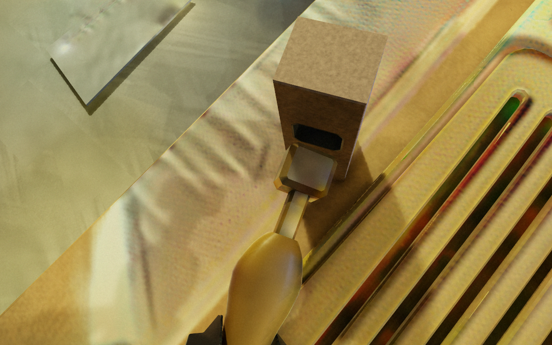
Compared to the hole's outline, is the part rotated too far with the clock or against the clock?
with

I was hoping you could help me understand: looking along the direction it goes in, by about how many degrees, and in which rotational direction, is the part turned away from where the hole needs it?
18° clockwise

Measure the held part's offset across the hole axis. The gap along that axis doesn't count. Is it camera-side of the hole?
Yes.

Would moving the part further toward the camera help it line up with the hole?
No

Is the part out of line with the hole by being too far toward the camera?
Yes
